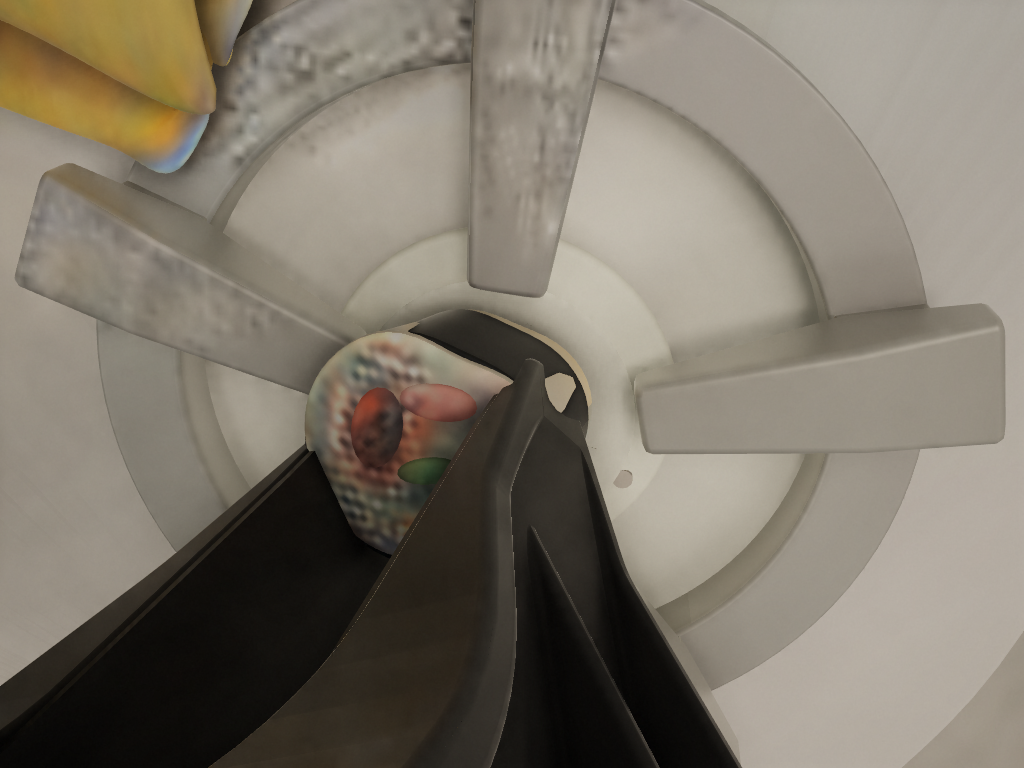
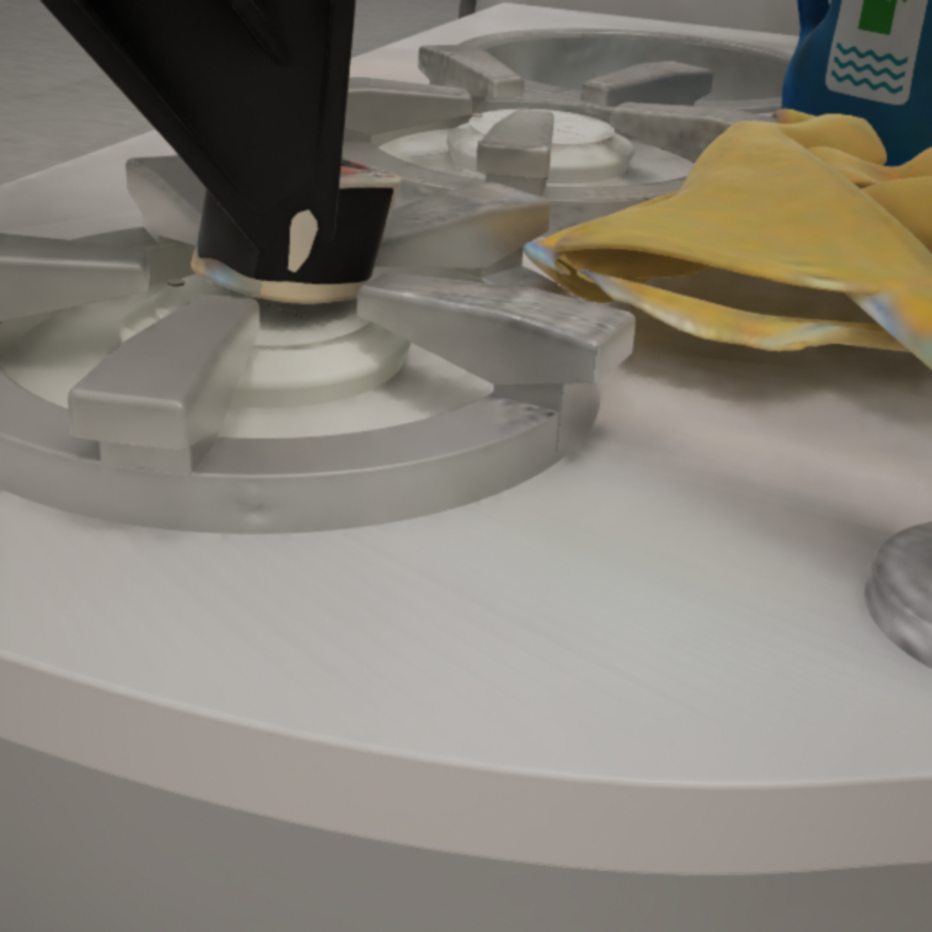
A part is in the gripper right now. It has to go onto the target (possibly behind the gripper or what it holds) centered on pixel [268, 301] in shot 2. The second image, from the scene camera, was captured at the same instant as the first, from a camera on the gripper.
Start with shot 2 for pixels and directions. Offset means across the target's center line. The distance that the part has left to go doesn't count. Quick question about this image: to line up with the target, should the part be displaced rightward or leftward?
It should be displaced leftward.
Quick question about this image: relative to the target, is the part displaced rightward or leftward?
It's displaced rightward.
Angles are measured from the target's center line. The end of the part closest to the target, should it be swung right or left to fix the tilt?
It should be swung right.
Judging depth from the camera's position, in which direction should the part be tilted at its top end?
Toward the camera's position
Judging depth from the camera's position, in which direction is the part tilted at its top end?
Away from the camera's position
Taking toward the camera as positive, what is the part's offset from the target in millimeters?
1.1 mm
